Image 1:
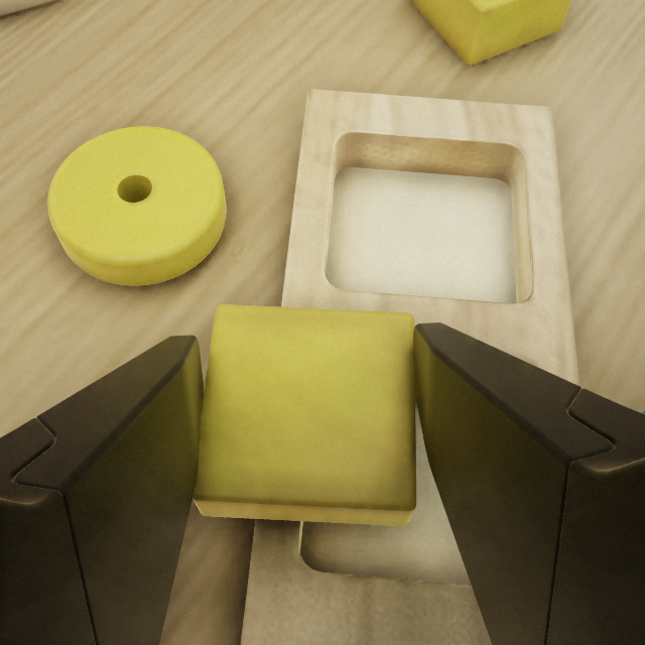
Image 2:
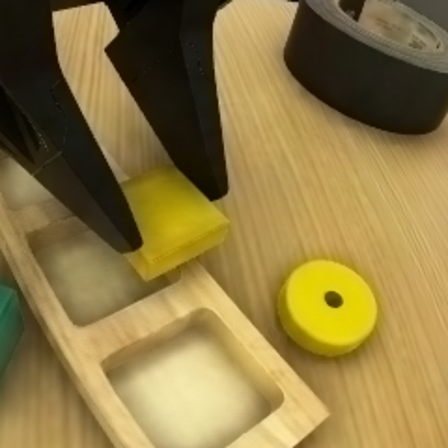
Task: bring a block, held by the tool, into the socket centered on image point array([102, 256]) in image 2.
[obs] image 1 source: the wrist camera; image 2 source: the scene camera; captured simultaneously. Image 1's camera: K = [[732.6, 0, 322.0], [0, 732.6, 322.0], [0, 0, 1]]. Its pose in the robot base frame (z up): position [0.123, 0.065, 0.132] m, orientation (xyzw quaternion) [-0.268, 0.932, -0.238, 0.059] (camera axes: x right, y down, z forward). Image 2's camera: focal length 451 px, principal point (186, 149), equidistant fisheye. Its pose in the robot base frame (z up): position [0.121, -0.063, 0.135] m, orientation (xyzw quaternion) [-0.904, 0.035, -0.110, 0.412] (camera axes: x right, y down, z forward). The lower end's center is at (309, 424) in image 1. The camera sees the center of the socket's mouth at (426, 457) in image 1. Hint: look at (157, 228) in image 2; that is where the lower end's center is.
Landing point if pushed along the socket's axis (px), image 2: (155, 239)
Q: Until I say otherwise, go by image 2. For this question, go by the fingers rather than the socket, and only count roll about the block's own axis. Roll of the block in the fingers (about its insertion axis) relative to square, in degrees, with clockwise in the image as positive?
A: 6°
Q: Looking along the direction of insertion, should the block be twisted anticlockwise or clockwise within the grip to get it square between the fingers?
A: anticlockwise
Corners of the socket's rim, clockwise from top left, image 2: (22, 234), (123, 196), (186, 277), (76, 330)
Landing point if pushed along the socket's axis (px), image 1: (309, 436)
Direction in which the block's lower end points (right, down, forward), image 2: [-0.18, 0.76, 0.63]
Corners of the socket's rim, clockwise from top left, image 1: (317, 342), (539, 360), (555, 593), (295, 570)
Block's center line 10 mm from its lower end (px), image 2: (162, 208)
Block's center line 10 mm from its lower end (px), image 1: (309, 400)
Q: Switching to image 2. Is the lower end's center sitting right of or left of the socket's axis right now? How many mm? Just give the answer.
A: Right, 16.8 mm
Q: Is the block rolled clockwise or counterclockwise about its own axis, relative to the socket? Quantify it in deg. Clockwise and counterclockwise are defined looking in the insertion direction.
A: Counterclockwise, 2 deg
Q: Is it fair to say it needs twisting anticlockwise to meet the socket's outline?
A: No
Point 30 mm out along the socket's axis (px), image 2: (106, 193)
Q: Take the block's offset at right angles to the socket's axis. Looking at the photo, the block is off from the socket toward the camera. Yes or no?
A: No
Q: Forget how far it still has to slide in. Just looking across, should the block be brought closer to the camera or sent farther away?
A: closer
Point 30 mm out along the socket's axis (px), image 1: (459, 385)
